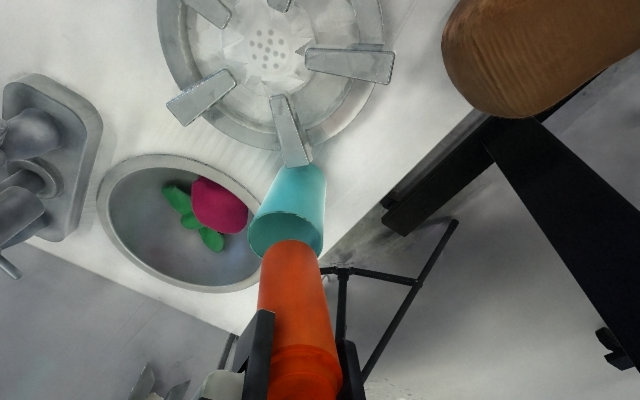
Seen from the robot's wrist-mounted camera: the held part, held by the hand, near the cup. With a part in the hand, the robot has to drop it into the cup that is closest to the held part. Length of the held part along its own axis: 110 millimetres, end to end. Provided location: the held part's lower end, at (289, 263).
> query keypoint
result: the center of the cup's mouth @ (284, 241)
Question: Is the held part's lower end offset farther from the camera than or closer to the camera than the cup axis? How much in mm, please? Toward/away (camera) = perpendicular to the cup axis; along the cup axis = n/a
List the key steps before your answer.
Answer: Leading end at (289, 263), cup at (284, 241)
Gap along the axis ≈ 9.5 mm
Pushed straight in, it lands at (292, 252)
Its miss has a component of 8.4 px farther from the camera
Scale that way ≈ 1.14 px/mm
Offset = 8.4 / 1.14 = 7.4 mm
Answer: Farther, 7.4 mm
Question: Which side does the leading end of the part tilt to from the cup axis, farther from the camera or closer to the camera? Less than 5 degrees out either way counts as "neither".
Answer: Farther
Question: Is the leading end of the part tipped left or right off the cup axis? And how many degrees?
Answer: Left, 8 degrees
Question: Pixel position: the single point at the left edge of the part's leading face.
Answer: (262, 258)
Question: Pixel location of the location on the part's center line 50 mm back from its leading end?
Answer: (292, 321)
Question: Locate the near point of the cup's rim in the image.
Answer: (291, 214)
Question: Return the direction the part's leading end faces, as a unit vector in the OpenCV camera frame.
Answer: [-0.11, -0.35, 0.93]
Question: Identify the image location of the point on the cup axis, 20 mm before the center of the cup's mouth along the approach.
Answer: (277, 266)
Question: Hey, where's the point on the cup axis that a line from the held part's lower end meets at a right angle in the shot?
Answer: (281, 252)
